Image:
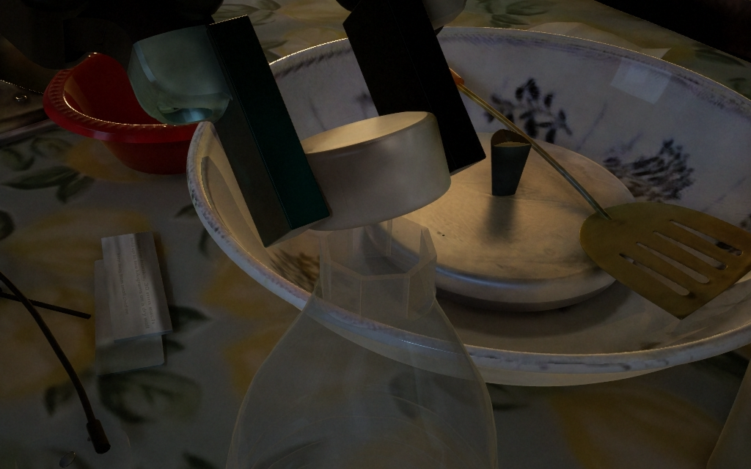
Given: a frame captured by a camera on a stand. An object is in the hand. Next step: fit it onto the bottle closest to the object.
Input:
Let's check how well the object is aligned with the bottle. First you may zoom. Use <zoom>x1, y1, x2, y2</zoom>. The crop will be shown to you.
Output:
<zoom>240, 80, 500, 340</zoom>
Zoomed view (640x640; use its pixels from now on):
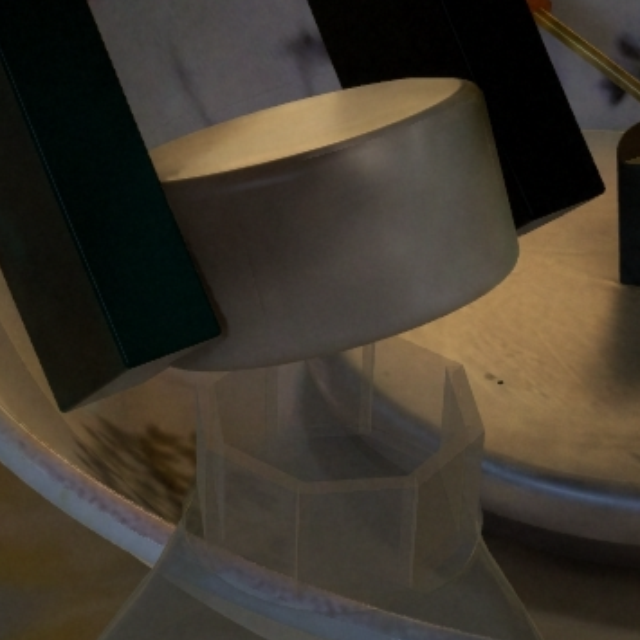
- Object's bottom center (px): (336, 309)
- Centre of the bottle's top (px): (337, 405)
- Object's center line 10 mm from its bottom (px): (300, 179)
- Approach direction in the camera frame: [-0.03, 0.81, 0.58]
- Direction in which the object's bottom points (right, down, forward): [0.26, 0.93, 0.26]
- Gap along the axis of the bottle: 10.7 mm
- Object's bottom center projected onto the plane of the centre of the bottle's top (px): (331, 425)
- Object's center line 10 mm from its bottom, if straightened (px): (340, 191)

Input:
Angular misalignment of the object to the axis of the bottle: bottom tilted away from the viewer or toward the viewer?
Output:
Toward

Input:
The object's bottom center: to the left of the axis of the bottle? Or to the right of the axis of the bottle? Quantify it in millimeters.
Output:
Left, 0.4 mm

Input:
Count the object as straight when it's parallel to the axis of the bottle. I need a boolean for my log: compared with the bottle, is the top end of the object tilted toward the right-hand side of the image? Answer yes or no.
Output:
no

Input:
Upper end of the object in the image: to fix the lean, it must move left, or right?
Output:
right

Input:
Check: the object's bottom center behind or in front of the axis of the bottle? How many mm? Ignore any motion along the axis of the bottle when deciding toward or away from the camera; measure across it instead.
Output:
In front, 2.6 mm

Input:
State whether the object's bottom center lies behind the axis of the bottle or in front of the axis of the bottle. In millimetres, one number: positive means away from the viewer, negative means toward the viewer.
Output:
-2.6
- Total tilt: 26 deg
